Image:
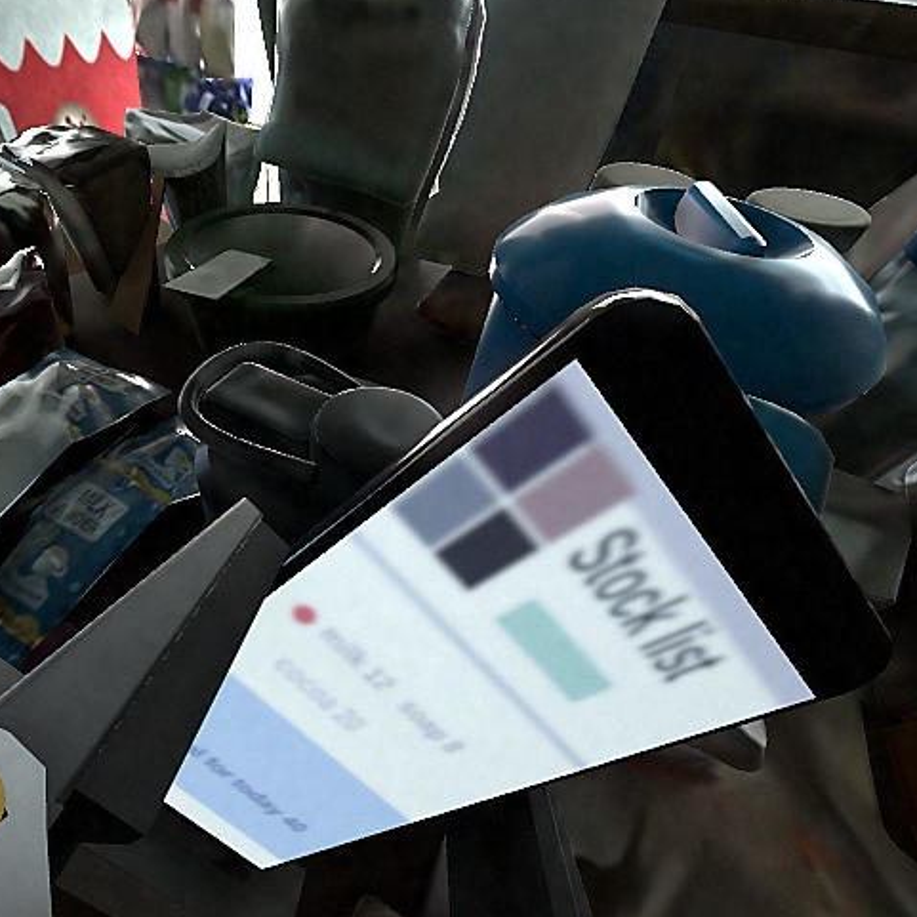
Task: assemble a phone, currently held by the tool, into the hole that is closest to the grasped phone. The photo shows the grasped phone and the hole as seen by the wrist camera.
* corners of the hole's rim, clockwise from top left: (68, 720), (258, 851), (247, 886), (42, 752)
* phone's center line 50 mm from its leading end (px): (279, 746)

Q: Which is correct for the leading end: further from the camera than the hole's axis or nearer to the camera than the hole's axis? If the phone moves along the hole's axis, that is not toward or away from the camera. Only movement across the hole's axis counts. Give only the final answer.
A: further

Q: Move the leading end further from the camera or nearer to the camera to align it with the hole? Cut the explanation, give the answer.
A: nearer

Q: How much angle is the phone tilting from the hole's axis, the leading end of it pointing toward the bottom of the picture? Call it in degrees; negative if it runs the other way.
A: 2

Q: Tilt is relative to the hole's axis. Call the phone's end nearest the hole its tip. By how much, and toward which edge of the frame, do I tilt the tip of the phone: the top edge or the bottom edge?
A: 2° toward the top edge
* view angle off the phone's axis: 32 deg
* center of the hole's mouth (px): (161, 806)

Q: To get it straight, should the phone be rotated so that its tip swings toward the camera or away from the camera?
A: Away from the camera

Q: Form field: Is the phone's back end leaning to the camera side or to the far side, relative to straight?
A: The back end leans 3° to the far side.
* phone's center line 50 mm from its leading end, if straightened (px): (275, 756)
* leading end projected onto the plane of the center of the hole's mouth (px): (167, 802)
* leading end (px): (172, 800)
